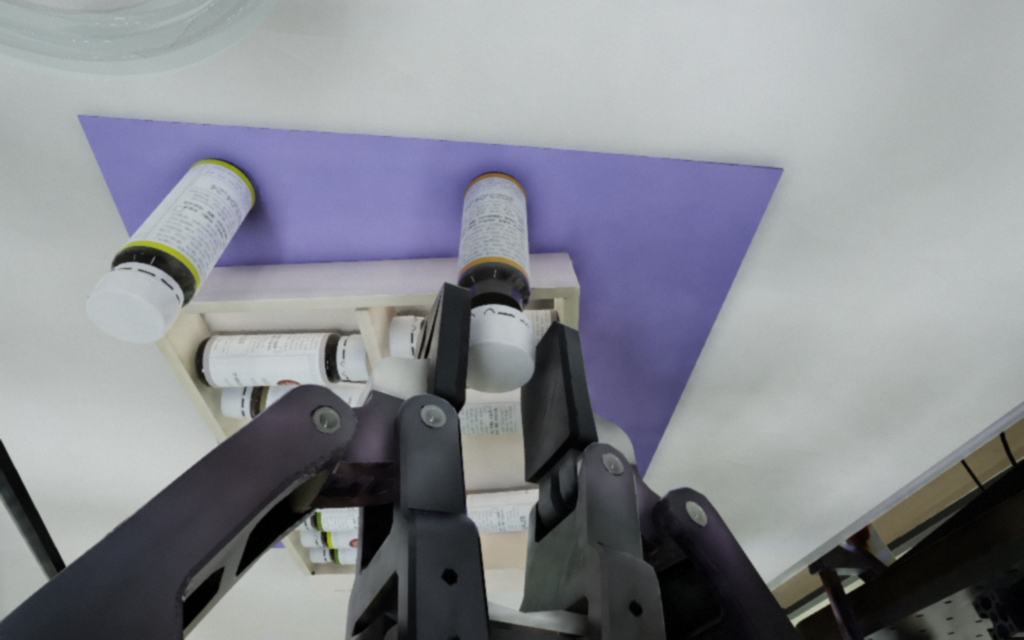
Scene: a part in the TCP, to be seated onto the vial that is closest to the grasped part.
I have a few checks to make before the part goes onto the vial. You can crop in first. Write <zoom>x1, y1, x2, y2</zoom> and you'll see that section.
<zoom>410, 160, 610, 360</zoom>
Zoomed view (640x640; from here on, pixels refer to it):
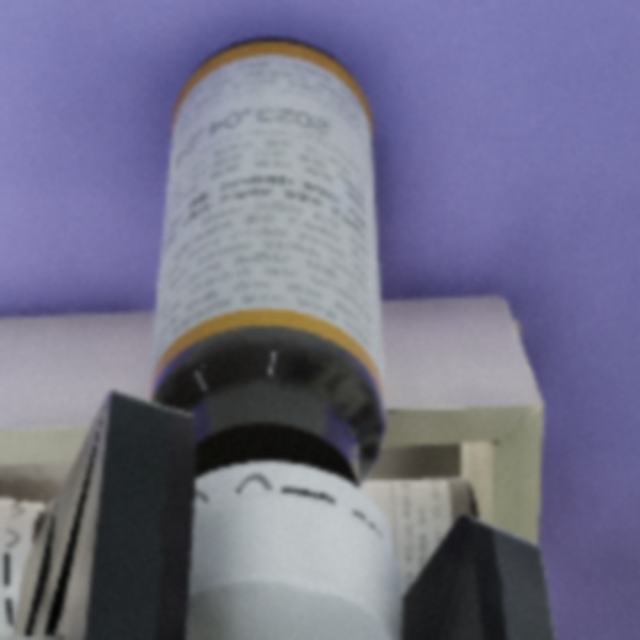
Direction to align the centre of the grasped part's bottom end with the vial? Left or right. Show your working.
Leading end at x=271, y=547, vial at x=264, y=496
Gap along the axis ≈ 17.3 mm
Pushed straight on, it lands at x=273, y=418
Its miss has a component of 7.5 px right
Scale that way ≈ 10.61 px/mm
Offset = 7.5 / 10.61 = 0.7 mm
Answer: Left
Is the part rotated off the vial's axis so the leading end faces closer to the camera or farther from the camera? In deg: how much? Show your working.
If it were straight, the part would be seen about 44° from end-on
It's seen about 47° from end-on
Its rear end leans 47 - 44 = 3° farther from the camera, so its leading end points closer to the camera
Answer: 3 deg closer
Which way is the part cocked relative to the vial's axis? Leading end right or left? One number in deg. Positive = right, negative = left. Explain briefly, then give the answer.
Leading end at x=271, y=547
10 mm back along its center line: x=269, y=636
If it were straight, that would be at x=270, y=631
The difference has a component of 1.1 px left
At about 12.28 px/mm, that's 1.1 / 12.28 = 0.1 mm
Its rear end leans asin(0.1 / 10) = 1° that way, so its leading end points right
Answer: 1
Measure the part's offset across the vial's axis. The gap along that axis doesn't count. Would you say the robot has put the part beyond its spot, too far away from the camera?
No
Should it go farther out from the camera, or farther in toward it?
Farther out from the camera, 9.7 mm.
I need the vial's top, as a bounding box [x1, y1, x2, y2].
[169, 423, 358, 564]
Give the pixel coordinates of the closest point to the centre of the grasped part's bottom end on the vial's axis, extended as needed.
x=262, y=626
